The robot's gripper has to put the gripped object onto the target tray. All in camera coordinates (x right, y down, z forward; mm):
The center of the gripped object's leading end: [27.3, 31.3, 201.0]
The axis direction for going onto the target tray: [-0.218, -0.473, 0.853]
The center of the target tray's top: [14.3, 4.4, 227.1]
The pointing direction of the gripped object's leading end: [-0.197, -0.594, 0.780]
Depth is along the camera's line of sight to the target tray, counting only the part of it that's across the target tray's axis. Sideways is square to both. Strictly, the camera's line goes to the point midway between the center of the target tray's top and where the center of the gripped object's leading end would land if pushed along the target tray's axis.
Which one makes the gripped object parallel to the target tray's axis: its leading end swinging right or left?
Left

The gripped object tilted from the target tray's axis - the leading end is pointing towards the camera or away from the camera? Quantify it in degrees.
Towards, 7 degrees

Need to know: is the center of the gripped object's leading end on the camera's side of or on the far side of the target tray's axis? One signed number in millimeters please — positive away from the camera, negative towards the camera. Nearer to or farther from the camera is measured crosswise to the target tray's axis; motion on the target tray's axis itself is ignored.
11.9
